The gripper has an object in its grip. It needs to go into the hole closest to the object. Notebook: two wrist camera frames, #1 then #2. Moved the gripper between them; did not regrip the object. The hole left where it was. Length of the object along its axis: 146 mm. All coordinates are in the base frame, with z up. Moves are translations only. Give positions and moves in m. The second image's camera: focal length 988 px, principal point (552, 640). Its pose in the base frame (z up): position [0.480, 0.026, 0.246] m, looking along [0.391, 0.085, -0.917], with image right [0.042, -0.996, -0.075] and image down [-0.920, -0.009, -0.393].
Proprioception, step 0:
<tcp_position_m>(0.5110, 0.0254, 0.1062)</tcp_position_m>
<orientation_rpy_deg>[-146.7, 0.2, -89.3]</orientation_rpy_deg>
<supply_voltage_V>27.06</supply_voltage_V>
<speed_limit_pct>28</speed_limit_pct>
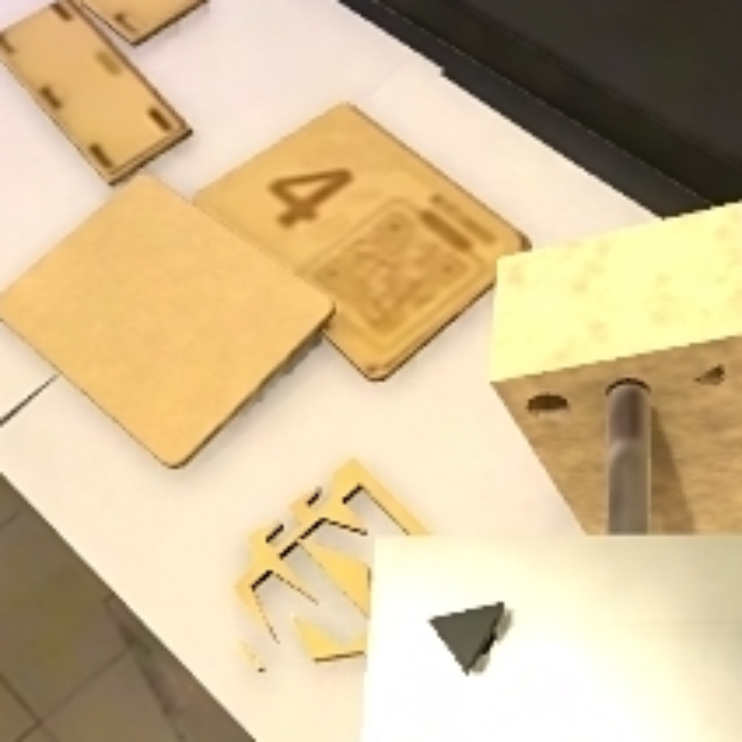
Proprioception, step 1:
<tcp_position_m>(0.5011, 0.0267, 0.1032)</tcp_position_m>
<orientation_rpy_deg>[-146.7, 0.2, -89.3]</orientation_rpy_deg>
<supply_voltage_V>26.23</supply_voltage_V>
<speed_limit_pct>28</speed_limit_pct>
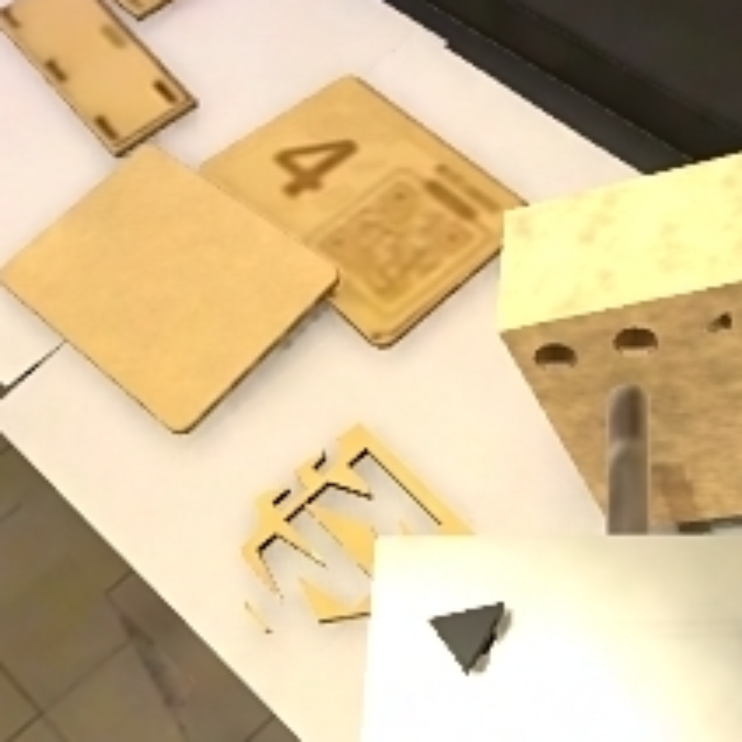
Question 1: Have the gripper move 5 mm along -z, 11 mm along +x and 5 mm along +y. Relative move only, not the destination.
(0.0110, 0.0050, -0.0050)
